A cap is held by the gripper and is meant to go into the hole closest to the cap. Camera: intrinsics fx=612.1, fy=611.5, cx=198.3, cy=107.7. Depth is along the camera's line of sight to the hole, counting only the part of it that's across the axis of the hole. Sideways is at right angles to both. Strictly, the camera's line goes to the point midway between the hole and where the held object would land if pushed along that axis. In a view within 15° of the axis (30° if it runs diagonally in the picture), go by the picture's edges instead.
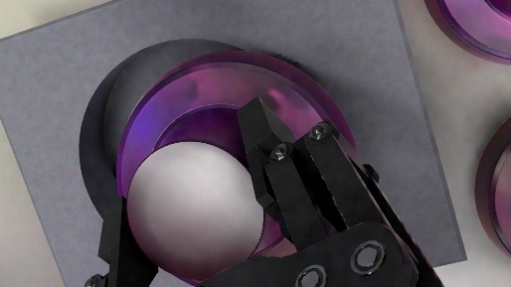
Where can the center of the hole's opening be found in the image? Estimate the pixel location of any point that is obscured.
(194, 158)
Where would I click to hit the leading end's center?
(233, 173)
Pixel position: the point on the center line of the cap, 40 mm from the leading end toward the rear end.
(199, 204)
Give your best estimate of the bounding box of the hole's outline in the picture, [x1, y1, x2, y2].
[78, 38, 316, 269]
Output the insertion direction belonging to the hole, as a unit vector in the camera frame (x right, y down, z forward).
[0.15, -0.21, 0.97]
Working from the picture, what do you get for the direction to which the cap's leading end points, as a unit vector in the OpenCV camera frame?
[0.27, -0.10, 0.96]
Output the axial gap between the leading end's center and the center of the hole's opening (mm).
6 mm
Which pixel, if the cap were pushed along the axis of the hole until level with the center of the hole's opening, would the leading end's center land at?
(235, 167)
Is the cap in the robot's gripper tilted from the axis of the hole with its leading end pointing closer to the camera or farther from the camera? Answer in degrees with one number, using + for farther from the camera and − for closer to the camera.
3
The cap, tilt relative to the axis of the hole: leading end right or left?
right
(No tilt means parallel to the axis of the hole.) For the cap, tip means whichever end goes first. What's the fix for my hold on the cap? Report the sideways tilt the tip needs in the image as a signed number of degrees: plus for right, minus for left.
-9°
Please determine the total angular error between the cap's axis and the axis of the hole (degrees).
9°
